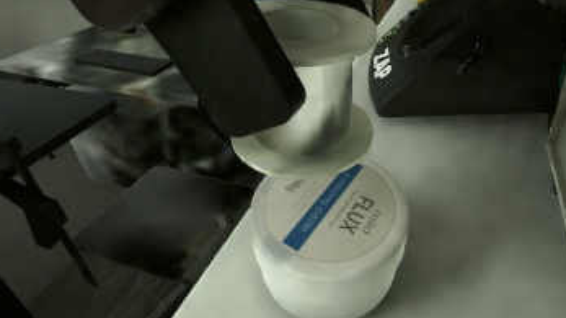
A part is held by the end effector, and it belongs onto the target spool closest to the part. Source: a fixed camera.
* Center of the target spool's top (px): (330, 200)
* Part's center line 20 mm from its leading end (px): (300, 70)
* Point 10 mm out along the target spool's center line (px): (329, 179)
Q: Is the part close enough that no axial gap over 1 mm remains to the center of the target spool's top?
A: No
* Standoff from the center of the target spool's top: 30.2 mm
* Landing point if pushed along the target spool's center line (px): (307, 200)
